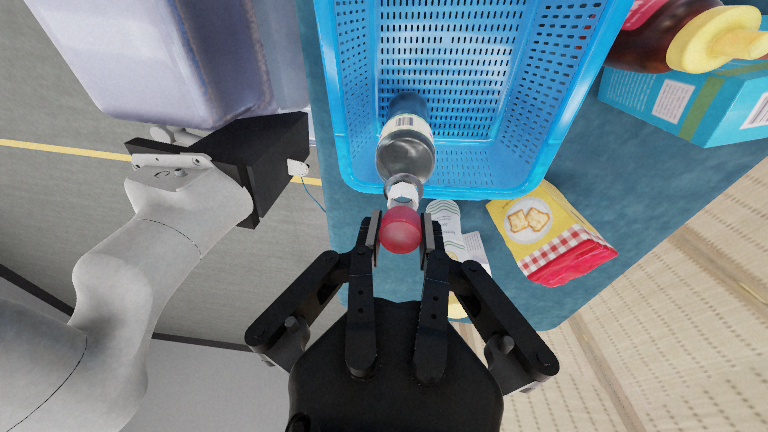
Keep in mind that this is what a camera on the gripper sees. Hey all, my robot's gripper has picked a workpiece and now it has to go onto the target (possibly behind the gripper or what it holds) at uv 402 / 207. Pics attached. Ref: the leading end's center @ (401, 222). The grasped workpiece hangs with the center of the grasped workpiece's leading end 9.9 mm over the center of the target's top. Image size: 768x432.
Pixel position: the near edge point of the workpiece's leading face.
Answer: (402, 205)
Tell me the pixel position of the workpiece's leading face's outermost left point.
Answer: (382, 221)
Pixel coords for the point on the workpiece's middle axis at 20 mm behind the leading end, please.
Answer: (400, 237)
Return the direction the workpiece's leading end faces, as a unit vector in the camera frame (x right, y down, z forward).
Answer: [0.10, -0.47, 0.88]
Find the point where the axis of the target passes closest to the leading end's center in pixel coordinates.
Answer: (402, 215)
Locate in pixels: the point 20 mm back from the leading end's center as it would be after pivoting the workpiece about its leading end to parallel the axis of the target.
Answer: (400, 242)
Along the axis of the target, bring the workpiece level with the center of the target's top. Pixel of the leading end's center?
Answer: (401, 214)
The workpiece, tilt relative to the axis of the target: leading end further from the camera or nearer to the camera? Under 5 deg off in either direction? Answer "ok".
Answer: Further
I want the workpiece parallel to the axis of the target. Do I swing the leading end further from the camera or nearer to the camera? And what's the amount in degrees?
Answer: Nearer, 12.8 deg
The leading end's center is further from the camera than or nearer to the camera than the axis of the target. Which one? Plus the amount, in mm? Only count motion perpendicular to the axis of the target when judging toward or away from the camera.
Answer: Further, 7.5 mm
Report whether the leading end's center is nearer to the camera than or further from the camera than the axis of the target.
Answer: Further
